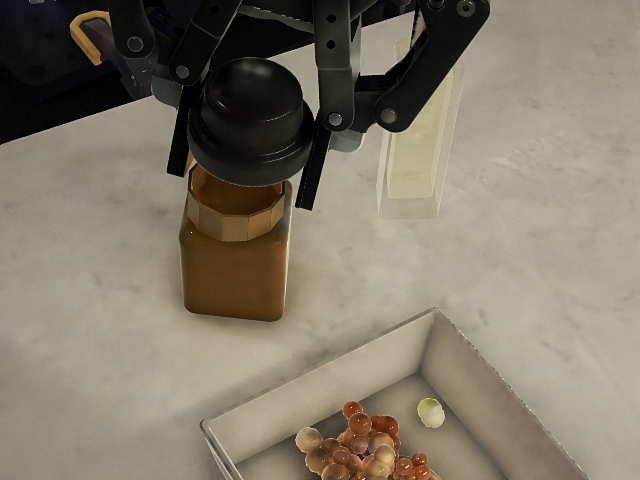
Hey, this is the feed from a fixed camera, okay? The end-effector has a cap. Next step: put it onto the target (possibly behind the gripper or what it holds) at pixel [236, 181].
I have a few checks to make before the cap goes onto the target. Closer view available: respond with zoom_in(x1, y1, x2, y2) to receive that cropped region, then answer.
zoom_in(70, 0, 370, 300)
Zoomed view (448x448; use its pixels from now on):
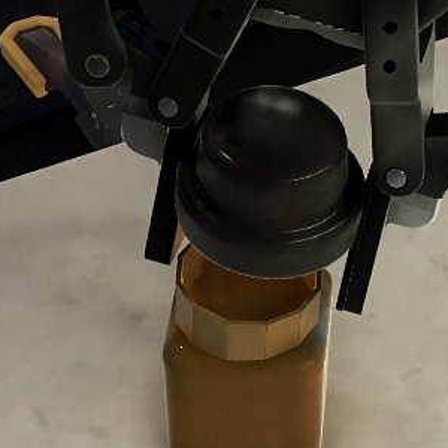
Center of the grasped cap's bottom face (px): (269, 215)
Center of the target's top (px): (249, 271)
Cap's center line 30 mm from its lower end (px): (273, 134)
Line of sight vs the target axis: 45°
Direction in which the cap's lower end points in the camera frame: [-0.09, 0.57, 0.82]
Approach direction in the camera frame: [-0.08, 0.67, 0.74]
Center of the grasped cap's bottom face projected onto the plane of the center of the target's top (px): (265, 282)

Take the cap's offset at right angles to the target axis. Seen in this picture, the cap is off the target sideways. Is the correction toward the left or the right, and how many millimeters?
Toward the left, 4.4 mm

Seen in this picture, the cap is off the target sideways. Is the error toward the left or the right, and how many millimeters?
Toward the right, 4.4 mm

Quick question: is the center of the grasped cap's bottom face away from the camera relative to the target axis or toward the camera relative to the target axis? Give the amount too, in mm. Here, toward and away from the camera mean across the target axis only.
Toward, 3.8 mm

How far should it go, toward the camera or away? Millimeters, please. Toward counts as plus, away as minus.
-3.8 mm

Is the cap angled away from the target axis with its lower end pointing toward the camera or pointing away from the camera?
Away
